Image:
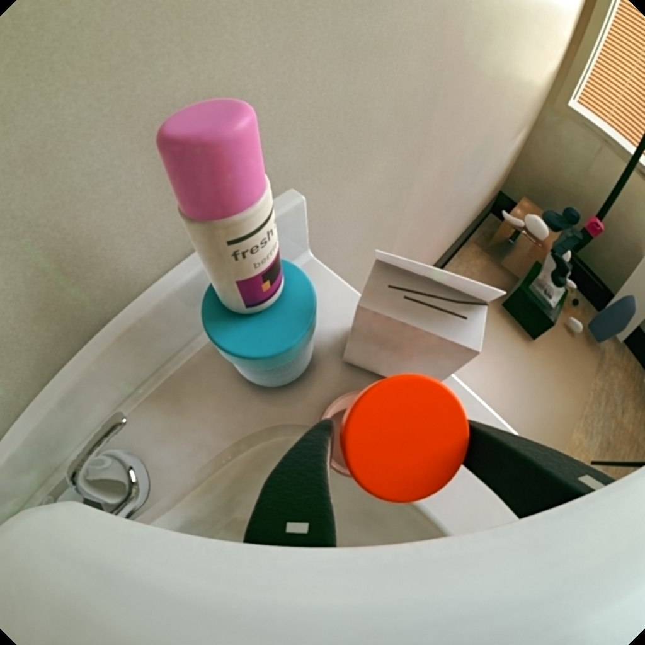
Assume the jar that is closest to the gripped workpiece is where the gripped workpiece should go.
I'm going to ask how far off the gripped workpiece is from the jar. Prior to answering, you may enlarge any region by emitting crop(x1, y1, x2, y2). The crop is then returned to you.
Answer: crop(270, 330, 500, 560)
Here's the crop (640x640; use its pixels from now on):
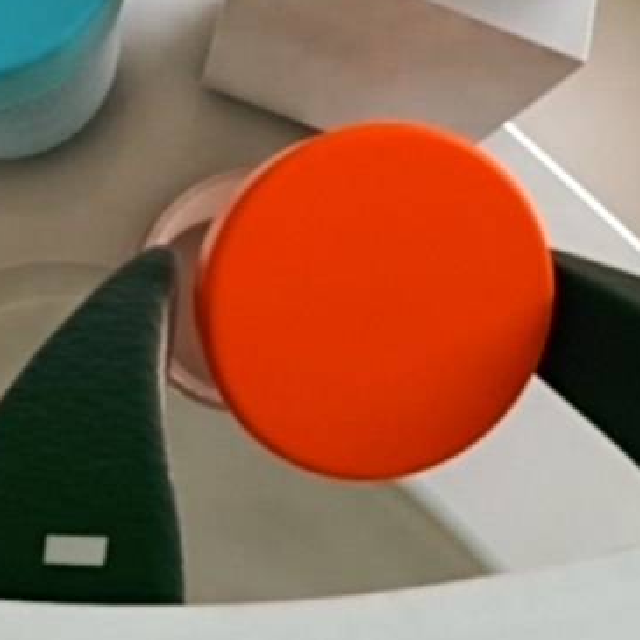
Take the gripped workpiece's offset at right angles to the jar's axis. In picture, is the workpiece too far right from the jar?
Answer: Yes
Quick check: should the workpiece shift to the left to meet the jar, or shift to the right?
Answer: It should shift to the left.
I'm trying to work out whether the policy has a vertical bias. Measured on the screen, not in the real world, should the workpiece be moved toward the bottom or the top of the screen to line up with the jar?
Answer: Top
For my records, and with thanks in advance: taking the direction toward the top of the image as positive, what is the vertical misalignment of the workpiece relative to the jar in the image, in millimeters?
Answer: -5.4 mm
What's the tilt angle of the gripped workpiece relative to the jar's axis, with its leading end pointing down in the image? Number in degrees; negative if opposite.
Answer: -11
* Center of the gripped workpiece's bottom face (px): x=359, y=294
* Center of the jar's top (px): x=262, y=286
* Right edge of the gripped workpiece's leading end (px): x=511, y=282
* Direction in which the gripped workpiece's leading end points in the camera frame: [-0.01, 0.26, 0.97]
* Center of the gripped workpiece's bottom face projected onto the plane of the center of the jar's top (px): x=314, y=310
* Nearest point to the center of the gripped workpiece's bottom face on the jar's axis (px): x=295, y=265
